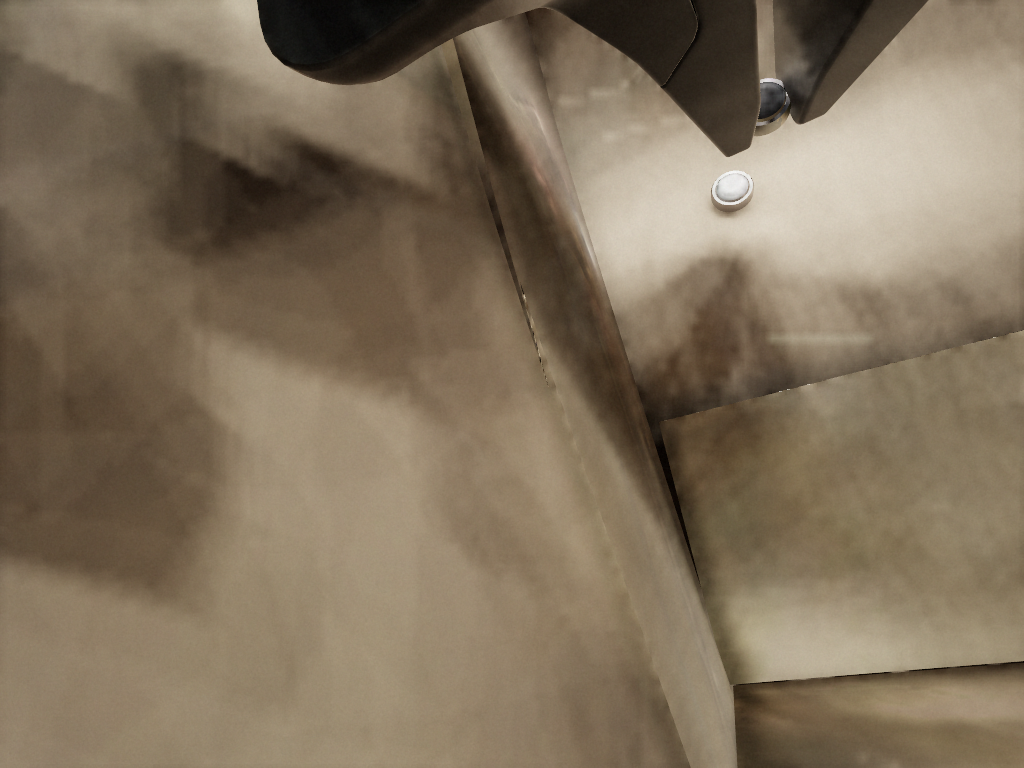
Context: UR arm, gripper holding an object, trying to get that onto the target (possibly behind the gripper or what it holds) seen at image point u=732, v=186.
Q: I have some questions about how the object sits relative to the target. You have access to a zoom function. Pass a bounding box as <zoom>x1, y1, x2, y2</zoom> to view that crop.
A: <zoom>680, 70, 860, 250</zoom>
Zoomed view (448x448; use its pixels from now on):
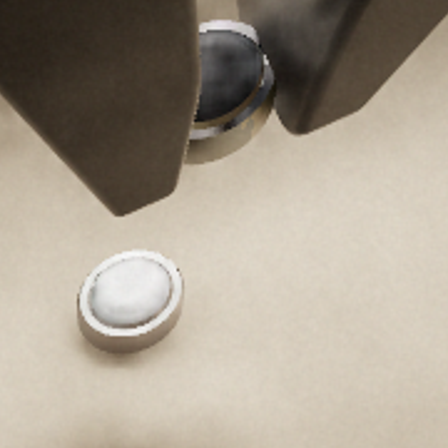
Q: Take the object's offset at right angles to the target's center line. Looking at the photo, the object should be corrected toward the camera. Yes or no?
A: No
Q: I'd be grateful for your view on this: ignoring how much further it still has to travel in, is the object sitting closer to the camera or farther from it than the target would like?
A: closer
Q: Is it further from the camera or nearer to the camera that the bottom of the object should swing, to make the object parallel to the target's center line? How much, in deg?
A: 4° nearer
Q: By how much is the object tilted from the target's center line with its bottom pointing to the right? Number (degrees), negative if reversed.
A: 0
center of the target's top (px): [130, 289]
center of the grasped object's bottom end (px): [202, 107]
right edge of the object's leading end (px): [275, 96]
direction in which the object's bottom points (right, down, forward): [0.40, 0.10, 0.91]
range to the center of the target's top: 12.4 cm
